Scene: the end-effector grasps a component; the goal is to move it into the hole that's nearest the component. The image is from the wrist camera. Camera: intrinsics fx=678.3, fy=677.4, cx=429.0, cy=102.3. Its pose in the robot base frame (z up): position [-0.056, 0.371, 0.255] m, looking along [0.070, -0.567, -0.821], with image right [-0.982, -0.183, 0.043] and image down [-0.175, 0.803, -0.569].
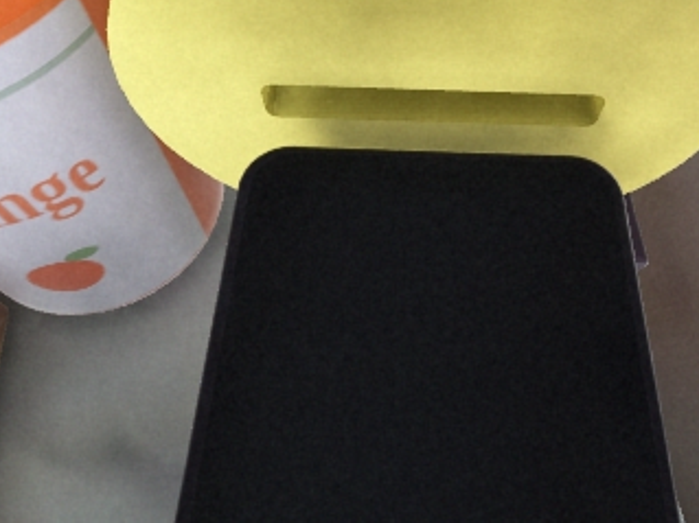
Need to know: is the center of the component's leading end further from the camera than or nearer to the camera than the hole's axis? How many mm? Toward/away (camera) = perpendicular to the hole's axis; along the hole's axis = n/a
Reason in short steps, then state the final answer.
Leading end at (432, 158), hole at (433, 106)
Gap along the axis ≈ 19.2 mm
Pushed straight in, it lands at (433, 84)
Its miss has a component of 21.7 px nearer to the camera
Scale that way ≈ 2.49 px/mm
Offset = 21.7 / 2.49 = 8.7 mm
Answer: Nearer, 8.7 mm
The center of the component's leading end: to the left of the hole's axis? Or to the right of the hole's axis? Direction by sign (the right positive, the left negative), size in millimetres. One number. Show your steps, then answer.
Leading end at (432, 158), hole at (433, 106)
Gap along the axis ≈ 19.2 mm
Pushed straight in, it lands at (433, 84)
Its miss has a component of 0.7 px to the left
Scale that way ≈ 4.31 px/mm
Offset = 0.7 / 4.31 = 0.2 mm
Answer: -0.2
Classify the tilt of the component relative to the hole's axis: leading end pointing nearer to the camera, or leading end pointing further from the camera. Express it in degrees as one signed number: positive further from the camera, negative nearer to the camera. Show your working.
If it were straight, the component would be seen about 60° from end-on
It's seen about 60° from end-on
Its rear end leans 60 - 60 = 0°
Answer: 0
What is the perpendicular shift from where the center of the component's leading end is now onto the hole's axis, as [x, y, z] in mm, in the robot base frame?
[-0.5, -0.1, -8.7]
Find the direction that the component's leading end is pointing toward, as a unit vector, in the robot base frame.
[0.18, -0.98, 0.00]
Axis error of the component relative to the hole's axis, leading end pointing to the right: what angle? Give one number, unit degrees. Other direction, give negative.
0
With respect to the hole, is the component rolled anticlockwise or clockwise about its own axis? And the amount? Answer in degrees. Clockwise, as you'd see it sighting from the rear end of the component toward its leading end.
Clockwise, 1 degree
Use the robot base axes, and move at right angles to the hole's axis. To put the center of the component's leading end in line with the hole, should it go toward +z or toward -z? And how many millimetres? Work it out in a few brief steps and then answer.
Move to the right ≈ 0.2 mm, along [-0.98, -0.17, 0.04]
Move further from the camera ≈ 8.7 mm, along [-0.04, -0.01, -1.00]
z: 0.2 × 0.04 + 8.7 × -1.0 = -8.7 mm
Answer: -z, 8.7 mm
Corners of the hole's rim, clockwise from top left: (258, 83), (608, 95), (594, 127), (267, 116)
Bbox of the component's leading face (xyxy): [271, 141, 593, 173]
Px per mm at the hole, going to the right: 4.2
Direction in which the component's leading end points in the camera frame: [0.01, -0.82, 0.57]
